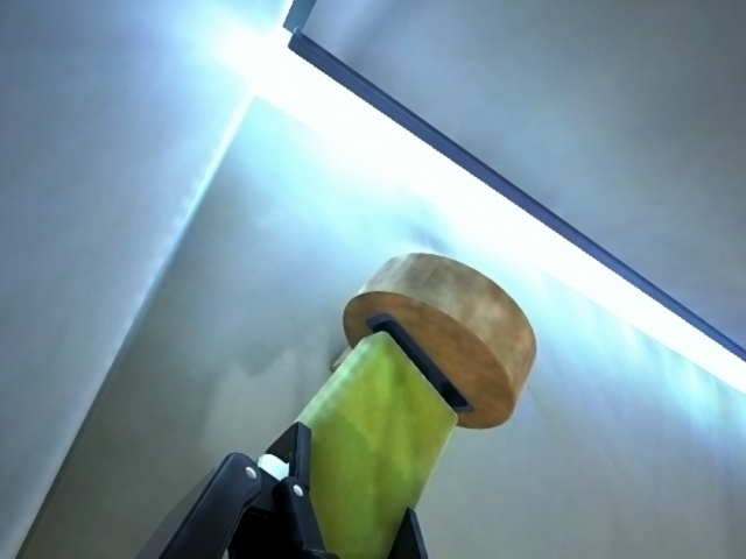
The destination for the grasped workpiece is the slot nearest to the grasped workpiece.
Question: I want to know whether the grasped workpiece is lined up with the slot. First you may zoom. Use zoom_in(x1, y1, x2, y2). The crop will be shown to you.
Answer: zoom_in(220, 239, 540, 559)
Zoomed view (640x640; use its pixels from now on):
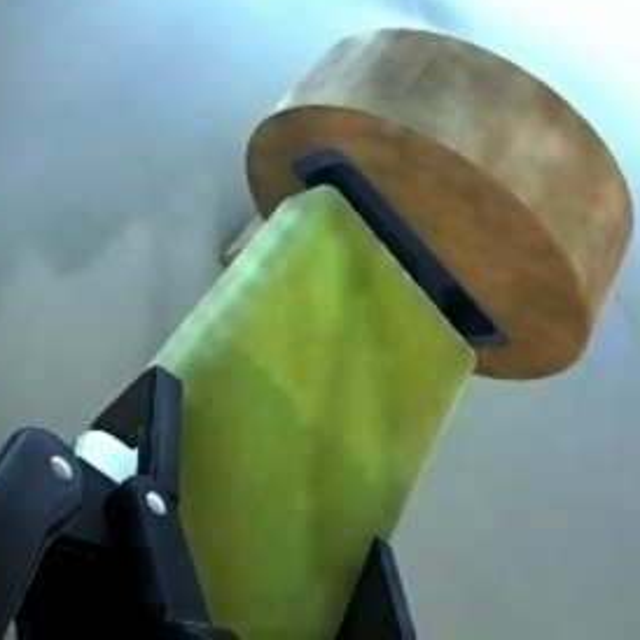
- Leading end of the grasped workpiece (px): (383, 274)
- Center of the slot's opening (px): (398, 254)
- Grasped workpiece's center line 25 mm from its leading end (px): (339, 343)
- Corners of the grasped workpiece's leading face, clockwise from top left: (288, 196), (333, 178), (481, 354), (428, 359)
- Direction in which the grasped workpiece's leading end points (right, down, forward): [0.52, -0.55, 0.65]
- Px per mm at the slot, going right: 3.6
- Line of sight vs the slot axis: 60.8°
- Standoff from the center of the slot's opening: 8.0 mm
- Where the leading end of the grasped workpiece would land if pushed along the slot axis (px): (397, 253)
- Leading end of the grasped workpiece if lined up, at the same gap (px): (385, 275)

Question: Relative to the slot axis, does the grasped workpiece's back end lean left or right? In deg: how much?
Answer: 0.6° right

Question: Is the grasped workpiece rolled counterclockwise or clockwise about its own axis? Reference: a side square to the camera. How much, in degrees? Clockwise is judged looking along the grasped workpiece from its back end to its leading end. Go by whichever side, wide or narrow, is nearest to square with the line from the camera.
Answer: 27.2° clockwise

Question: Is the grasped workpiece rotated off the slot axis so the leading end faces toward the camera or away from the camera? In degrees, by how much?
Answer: 5.8° away
